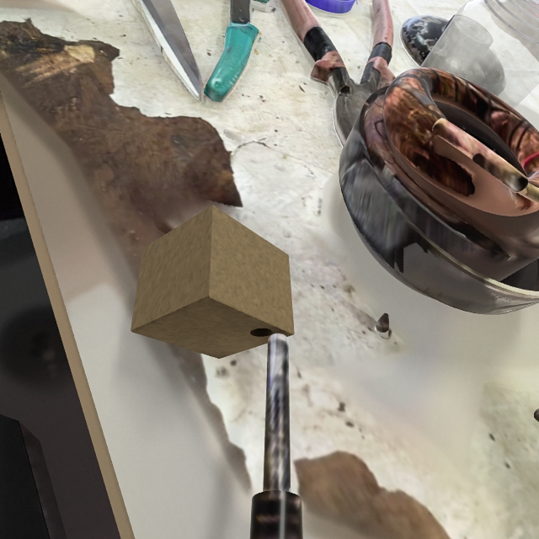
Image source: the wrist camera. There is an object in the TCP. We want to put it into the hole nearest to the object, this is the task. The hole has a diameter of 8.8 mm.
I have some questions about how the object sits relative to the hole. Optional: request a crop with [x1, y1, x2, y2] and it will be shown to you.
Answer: [210, 300, 340, 430]
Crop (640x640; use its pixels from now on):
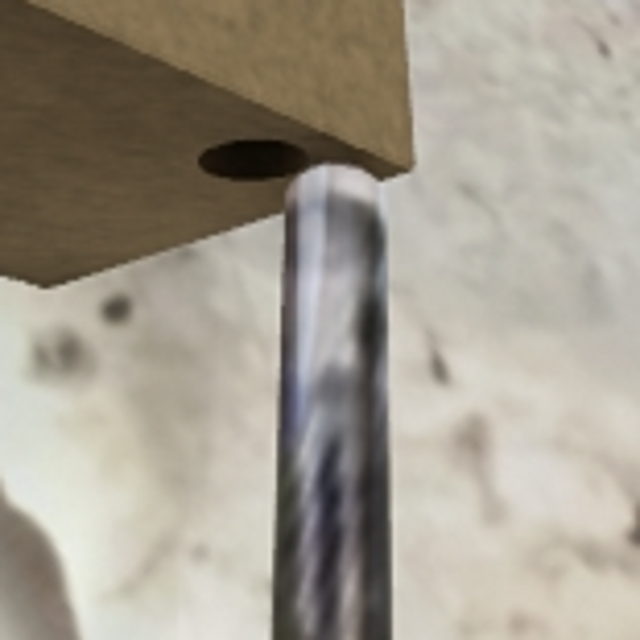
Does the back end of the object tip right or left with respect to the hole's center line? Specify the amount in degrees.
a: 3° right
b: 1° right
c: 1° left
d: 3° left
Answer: d
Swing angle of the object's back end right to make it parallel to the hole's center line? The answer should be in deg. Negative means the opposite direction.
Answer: 3
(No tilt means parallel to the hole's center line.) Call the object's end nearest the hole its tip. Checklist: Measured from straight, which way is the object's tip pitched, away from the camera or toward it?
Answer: The tip is pitched 18° away from the camera.
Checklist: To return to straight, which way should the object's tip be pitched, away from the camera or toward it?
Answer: The tip should be pitched 18° toward the camera.
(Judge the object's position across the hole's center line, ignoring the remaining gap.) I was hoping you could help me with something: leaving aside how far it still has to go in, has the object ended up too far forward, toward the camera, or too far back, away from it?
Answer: back
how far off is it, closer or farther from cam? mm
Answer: farther, 2 mm
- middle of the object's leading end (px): (335, 189)
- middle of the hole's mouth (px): (253, 160)
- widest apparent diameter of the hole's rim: 112 px
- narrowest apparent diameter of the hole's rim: 42 px
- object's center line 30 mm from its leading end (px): (332, 539)
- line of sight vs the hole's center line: 68°
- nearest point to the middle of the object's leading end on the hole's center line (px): (254, 185)
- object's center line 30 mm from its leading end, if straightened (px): (356, 589)
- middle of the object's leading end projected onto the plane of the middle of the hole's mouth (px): (334, 164)
